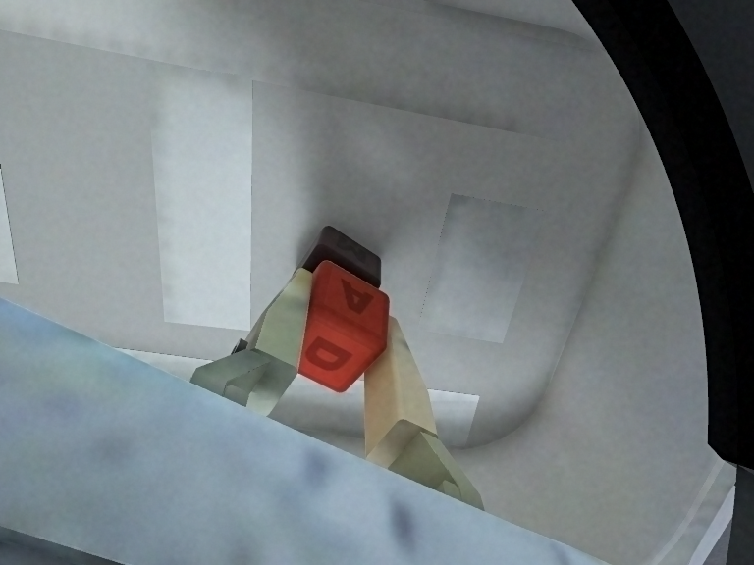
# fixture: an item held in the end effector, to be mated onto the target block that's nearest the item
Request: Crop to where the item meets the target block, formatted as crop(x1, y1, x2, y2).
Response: crop(250, 240, 440, 430)
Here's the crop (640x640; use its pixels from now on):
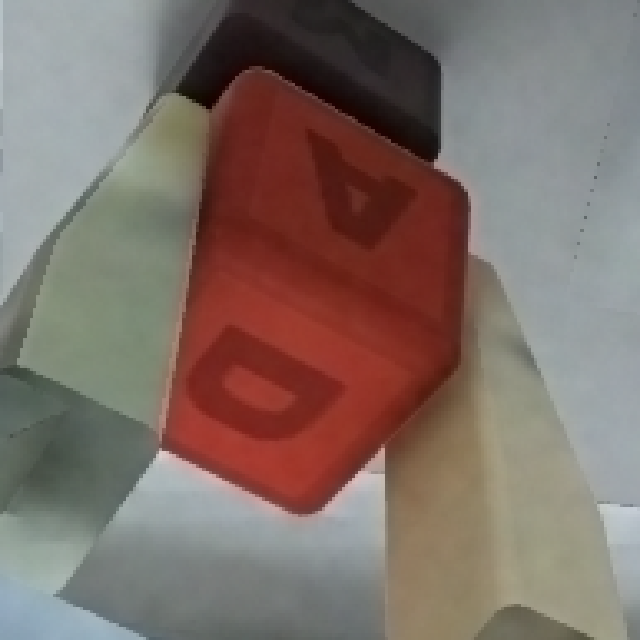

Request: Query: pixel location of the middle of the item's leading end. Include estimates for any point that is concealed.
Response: (297, 204)

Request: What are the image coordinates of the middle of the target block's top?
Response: (272, 180)

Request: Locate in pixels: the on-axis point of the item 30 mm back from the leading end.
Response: (265, 364)

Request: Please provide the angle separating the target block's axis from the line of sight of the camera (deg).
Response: 26°

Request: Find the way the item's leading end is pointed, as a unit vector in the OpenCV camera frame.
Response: [0.05, -0.58, 0.82]

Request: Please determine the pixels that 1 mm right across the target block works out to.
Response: 7.6

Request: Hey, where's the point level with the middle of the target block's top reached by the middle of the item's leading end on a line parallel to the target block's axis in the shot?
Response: (301, 184)

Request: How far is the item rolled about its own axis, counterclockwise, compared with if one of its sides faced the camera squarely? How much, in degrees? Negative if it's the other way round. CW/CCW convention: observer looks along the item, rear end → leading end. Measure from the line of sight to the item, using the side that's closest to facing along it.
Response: -23

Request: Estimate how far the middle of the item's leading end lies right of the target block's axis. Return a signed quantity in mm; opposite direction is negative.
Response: 3.9

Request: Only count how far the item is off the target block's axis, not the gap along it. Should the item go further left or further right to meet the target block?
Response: left

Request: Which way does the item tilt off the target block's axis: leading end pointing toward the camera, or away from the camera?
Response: toward
